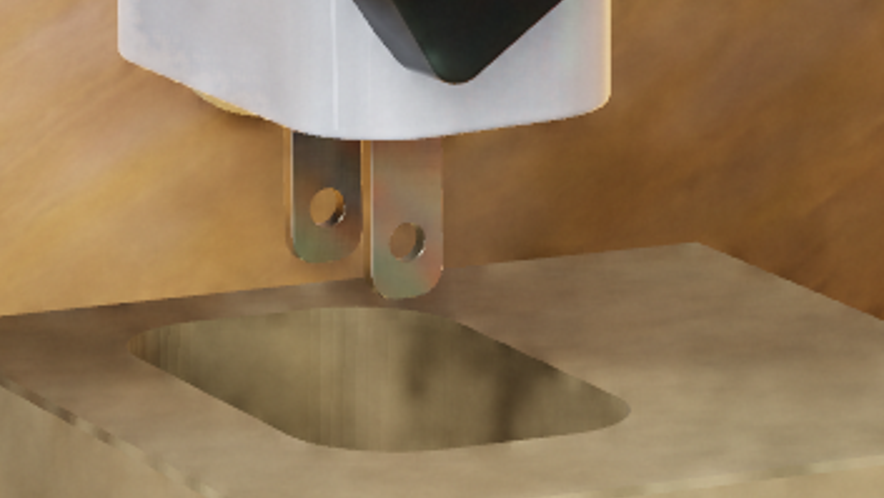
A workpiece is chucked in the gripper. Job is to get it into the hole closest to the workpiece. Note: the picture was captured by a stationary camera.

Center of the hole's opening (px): (375, 376)
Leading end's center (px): (363, 277)
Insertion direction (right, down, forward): [-0.03, 0.97, 0.25]
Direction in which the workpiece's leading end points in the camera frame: [0.00, 0.96, 0.27]
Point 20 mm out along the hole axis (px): (379, 126)
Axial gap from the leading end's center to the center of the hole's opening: 8 mm
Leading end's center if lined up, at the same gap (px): (376, 280)
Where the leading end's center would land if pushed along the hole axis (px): (361, 374)
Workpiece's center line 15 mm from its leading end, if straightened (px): (366, 89)
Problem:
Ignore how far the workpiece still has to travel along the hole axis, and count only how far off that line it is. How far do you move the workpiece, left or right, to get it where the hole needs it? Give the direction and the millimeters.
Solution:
1 mm right
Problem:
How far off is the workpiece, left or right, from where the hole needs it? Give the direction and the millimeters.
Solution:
1 mm left
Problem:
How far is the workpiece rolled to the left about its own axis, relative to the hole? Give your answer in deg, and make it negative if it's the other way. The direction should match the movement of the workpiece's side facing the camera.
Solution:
-2
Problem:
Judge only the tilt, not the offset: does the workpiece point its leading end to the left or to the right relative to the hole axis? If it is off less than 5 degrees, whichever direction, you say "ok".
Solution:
ok
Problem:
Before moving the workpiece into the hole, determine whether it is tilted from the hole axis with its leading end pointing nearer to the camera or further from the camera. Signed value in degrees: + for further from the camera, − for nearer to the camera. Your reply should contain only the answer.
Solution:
+1
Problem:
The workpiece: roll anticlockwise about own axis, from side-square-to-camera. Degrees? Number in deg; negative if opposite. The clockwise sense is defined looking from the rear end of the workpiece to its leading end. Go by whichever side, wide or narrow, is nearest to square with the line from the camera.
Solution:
+29
